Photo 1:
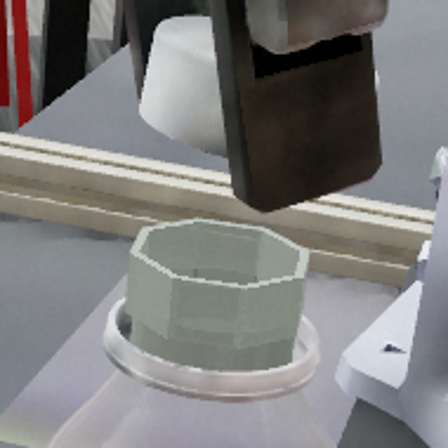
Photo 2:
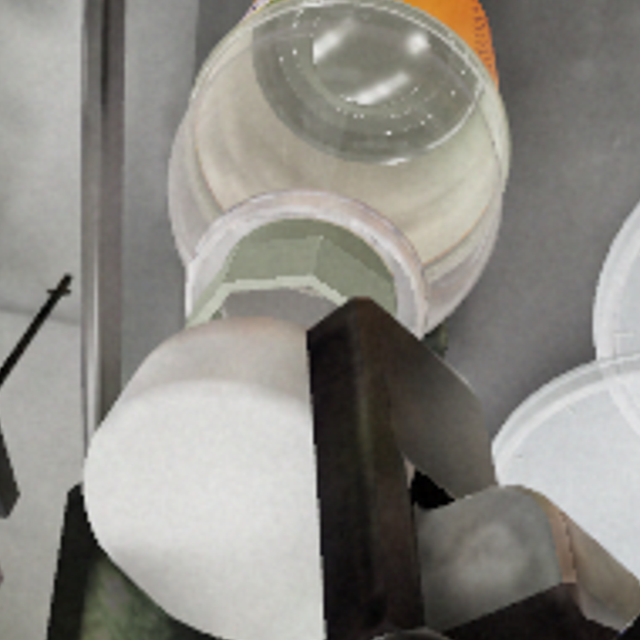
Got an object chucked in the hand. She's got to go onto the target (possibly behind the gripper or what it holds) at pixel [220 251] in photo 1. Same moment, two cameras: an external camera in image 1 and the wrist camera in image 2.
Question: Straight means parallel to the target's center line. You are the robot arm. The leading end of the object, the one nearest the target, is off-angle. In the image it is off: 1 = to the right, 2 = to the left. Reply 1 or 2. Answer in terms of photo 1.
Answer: 2
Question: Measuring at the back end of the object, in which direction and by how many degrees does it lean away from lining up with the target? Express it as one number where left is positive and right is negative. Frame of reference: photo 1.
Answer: -6°
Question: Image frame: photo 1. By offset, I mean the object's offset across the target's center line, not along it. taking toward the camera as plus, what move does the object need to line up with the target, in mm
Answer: -2.0 mm
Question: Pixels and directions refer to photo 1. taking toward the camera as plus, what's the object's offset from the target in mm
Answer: +2.0 mm
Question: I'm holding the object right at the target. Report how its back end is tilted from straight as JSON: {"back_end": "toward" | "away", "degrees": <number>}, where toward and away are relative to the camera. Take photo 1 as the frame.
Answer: {"back_end": "away", "degrees": 4}
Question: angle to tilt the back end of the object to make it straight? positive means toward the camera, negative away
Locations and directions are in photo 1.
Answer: +4°
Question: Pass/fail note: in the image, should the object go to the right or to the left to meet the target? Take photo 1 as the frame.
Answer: To the left
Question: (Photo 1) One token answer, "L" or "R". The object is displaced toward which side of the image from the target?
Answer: R
